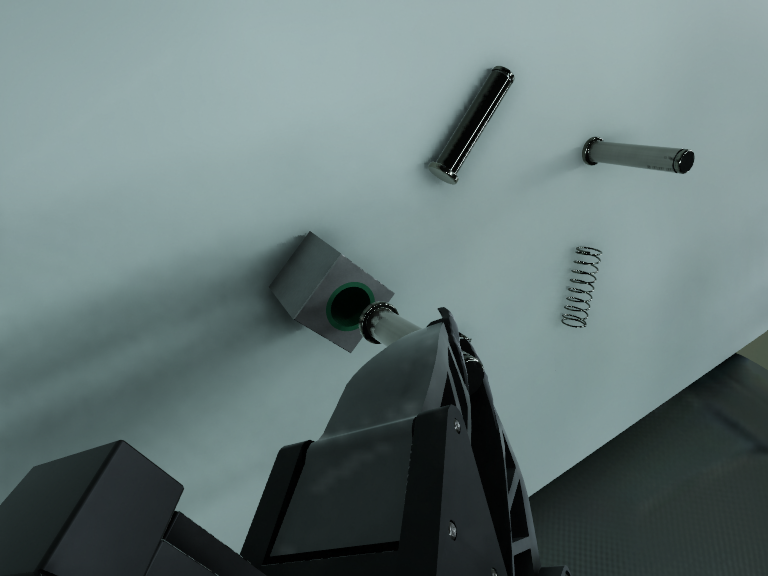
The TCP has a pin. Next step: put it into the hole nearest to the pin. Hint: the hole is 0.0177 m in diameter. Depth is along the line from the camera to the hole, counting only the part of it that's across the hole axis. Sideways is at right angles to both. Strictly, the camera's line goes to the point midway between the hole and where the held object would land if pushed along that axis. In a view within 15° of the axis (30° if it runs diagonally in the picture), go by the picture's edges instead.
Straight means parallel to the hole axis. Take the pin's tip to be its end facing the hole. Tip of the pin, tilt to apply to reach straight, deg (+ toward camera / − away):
6°
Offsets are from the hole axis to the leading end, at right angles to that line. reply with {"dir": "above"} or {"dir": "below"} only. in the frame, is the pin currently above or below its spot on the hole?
{"dir": "above"}
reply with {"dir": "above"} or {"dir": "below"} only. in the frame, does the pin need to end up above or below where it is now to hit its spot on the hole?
{"dir": "below"}
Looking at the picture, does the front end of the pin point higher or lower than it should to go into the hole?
lower
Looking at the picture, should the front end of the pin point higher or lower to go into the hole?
higher
